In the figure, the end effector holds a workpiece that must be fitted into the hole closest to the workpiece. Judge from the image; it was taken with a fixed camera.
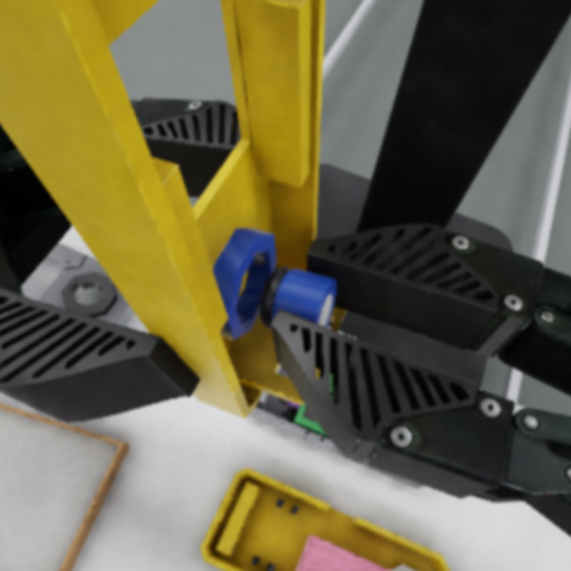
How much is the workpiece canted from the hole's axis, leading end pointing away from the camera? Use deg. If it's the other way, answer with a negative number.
+4

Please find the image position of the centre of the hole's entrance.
[254, 287]

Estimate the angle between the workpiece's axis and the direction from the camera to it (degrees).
70

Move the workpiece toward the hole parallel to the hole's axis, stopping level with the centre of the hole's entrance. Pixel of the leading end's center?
[253, 289]

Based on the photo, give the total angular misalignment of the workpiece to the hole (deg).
4
